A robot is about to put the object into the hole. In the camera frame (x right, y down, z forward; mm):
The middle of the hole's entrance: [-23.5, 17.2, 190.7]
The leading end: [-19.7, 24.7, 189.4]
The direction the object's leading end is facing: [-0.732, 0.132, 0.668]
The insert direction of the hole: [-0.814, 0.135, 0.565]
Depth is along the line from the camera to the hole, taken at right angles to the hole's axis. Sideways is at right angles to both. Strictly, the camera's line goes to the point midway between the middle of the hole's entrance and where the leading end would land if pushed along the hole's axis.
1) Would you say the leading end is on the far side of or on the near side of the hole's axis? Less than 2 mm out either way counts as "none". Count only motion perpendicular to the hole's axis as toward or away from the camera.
none

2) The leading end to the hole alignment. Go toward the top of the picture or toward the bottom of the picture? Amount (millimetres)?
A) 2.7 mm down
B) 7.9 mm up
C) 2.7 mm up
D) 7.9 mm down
B

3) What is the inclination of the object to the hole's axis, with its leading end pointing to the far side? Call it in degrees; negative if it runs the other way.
8
